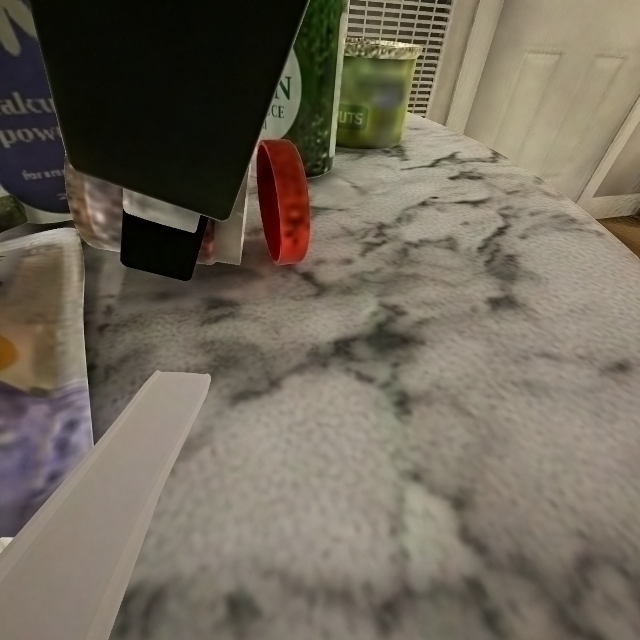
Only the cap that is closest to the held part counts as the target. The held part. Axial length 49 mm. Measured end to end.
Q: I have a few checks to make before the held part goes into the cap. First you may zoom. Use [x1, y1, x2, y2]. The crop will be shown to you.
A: [30, 80, 330, 380]
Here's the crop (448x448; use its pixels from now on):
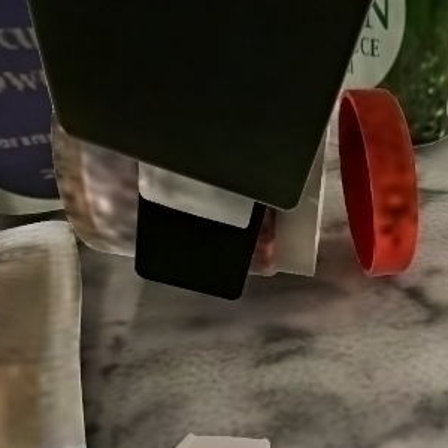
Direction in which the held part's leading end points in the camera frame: [0.97, 0.11, 0.23]
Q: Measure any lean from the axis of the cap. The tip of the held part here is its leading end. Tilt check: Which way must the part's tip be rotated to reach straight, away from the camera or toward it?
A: The tip must be rotated 7.2° away from the camera.
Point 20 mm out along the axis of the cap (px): (272, 196)
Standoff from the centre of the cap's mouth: 8.3 mm
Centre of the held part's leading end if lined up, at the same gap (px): (322, 192)
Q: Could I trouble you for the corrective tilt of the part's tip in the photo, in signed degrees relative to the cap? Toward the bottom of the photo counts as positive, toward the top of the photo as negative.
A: -15.0°
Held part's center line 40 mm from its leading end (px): (143, 162)
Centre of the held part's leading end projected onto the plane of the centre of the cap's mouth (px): (355, 191)
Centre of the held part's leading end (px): (322, 194)
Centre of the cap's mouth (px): (355, 189)
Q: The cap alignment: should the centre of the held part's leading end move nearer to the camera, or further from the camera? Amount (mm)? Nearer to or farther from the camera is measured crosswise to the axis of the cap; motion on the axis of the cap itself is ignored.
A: Hard to tell from this view: probably between 3.0 mm nearer and 7.0 mm further. I'd look again from closer, or from another side.
